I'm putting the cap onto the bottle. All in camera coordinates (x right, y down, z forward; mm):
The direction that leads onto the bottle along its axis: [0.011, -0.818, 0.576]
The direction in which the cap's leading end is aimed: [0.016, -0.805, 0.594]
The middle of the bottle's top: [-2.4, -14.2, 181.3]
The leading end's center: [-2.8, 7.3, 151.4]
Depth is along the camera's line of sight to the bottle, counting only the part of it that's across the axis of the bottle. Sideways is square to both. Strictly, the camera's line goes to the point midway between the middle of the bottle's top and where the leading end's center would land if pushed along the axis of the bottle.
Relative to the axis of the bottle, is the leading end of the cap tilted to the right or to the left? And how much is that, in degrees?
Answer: 0°
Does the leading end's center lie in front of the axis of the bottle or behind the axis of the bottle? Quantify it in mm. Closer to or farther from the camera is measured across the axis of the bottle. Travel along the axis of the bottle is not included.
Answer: in front, 12 mm
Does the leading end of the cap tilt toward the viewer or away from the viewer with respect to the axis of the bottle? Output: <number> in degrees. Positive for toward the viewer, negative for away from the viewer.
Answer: -1
